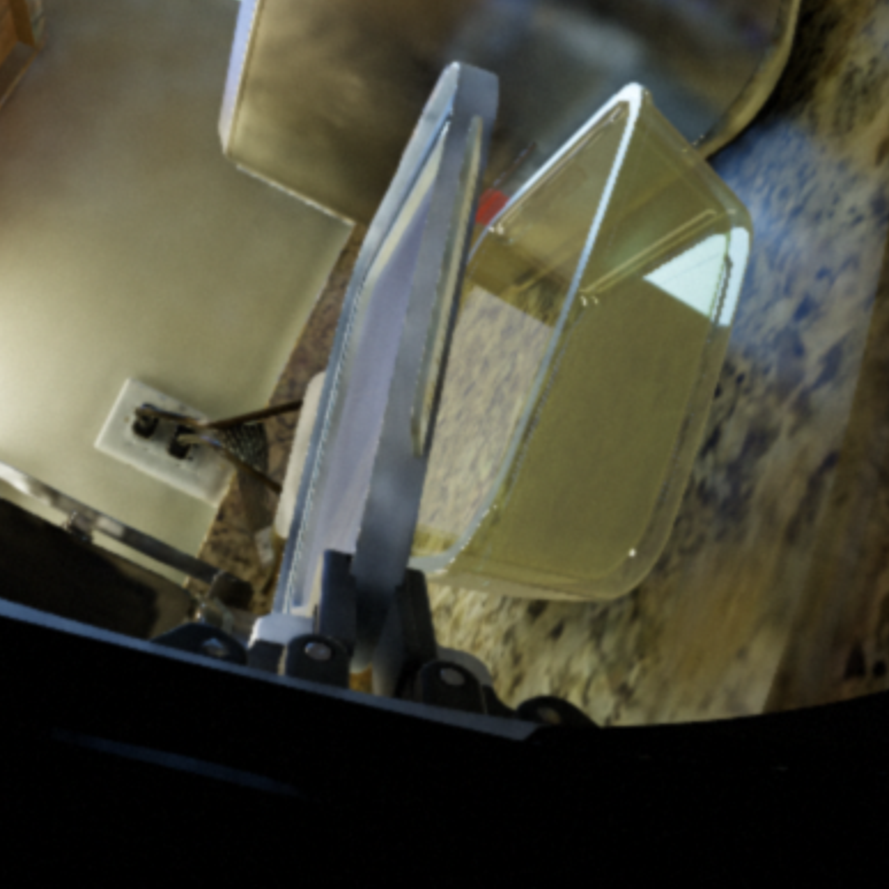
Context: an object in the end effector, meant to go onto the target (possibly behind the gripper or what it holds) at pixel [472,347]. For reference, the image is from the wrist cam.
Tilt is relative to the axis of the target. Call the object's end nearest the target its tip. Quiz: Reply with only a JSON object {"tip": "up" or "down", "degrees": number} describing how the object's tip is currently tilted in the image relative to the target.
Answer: {"tip": "up", "degrees": 11}
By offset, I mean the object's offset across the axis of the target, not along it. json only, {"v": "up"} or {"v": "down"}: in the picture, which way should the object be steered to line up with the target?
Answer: {"v": "up"}
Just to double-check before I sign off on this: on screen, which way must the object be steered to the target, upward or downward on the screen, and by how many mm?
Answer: Upward, 29.6 mm
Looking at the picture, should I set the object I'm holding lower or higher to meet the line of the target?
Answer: higher
